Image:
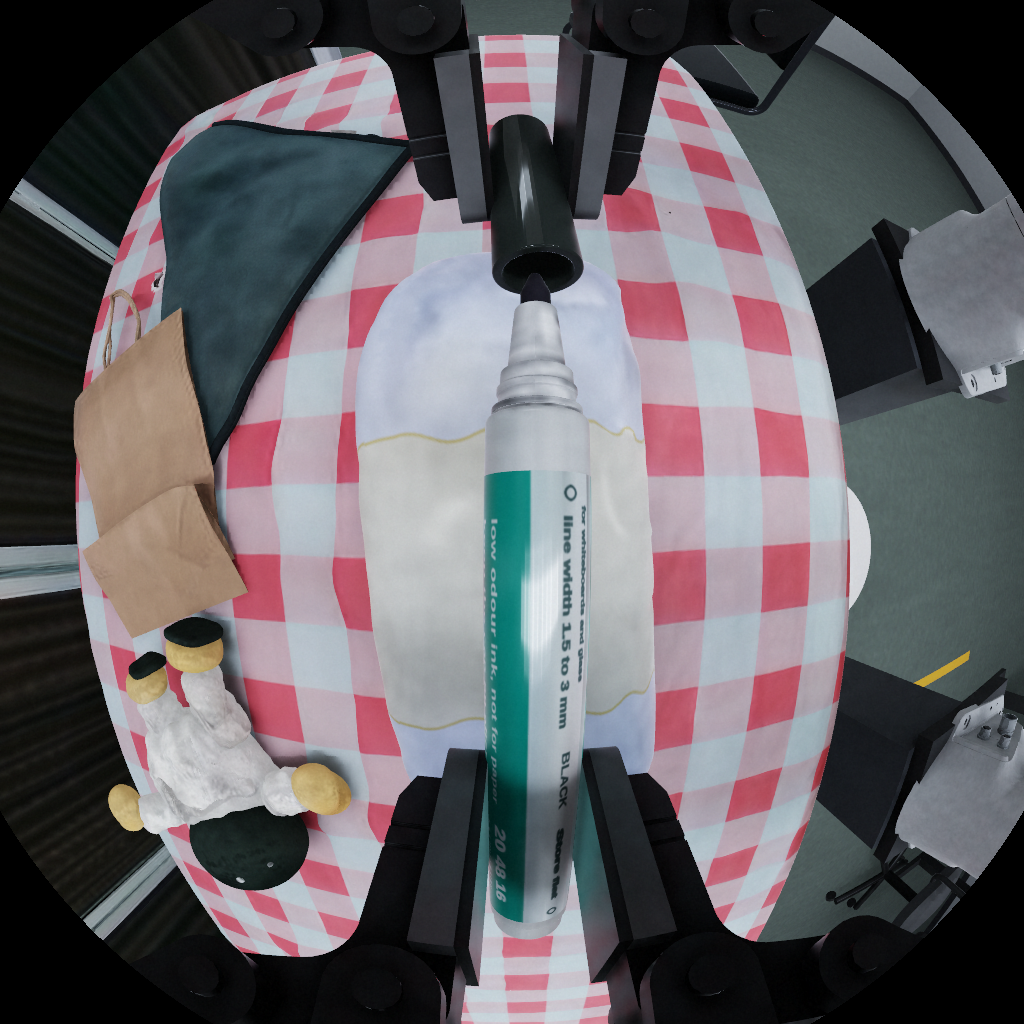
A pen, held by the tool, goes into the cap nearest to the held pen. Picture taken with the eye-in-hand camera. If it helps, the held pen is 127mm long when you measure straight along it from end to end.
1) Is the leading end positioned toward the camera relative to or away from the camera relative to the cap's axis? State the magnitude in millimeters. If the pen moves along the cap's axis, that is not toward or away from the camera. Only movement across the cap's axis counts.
Toward, 1.9 mm

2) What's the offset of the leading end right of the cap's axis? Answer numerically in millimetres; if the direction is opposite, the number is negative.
-0.6

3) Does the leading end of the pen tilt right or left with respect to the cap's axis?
Right

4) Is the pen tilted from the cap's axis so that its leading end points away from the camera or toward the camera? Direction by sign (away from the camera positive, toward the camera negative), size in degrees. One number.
2

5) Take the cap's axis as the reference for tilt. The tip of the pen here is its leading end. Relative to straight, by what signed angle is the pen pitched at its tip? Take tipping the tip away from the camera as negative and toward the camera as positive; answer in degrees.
-2°

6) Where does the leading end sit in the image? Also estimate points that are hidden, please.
[535, 275]

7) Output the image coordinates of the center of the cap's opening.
[538, 273]

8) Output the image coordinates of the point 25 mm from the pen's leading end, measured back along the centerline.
[537, 409]

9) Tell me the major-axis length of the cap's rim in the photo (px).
72 px

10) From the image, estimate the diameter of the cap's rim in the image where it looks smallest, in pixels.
38 px

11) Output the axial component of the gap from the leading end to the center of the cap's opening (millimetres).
1.7 mm

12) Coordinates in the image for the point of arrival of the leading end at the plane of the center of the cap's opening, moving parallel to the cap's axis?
[534, 267]

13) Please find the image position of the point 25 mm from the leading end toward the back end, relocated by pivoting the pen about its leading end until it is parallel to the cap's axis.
[549, 410]
